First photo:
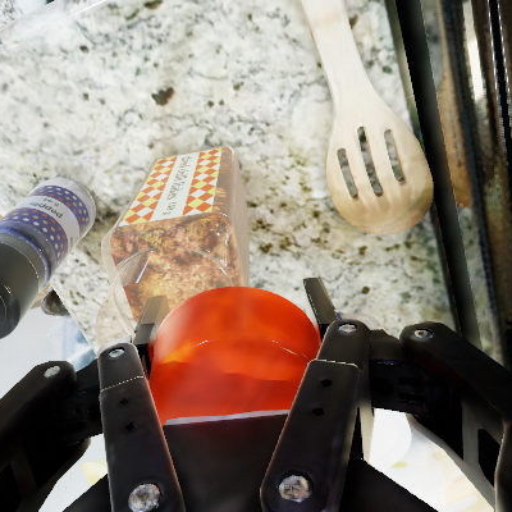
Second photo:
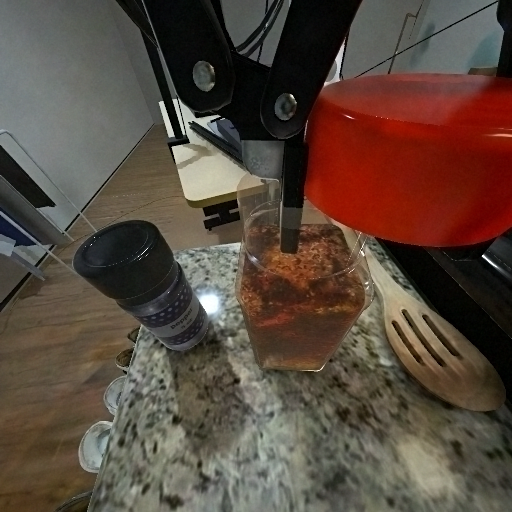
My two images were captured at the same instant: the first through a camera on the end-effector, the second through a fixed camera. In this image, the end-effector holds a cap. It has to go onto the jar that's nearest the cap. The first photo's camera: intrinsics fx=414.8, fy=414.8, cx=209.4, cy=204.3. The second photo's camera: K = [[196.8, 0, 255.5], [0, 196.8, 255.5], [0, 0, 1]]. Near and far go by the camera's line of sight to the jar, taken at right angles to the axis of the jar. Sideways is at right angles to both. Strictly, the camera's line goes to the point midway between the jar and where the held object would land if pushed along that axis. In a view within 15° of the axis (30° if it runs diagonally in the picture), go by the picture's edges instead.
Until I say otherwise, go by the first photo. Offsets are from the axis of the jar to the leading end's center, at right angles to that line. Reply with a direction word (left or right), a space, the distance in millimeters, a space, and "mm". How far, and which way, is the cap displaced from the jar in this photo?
right 25.7 mm
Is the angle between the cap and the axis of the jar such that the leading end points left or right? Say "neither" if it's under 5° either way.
neither
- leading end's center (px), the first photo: x=236, y=352
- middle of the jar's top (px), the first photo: x=164, y=339
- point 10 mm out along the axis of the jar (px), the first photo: x=160, y=360
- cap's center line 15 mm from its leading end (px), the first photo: x=237, y=388
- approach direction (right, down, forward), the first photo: [0.06, -0.41, 0.91]
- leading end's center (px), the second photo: x=390, y=182
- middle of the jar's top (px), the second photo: x=306, y=183
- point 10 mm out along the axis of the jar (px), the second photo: x=310, y=154
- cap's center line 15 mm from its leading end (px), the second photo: x=418, y=126
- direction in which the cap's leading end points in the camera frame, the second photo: [0.05, 0.66, 0.75]
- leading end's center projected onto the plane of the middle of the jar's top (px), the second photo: x=386, y=191
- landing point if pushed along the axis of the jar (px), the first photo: x=236, y=345
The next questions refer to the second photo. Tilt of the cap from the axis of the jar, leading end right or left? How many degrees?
1° left
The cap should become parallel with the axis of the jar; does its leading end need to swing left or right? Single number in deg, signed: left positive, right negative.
-1
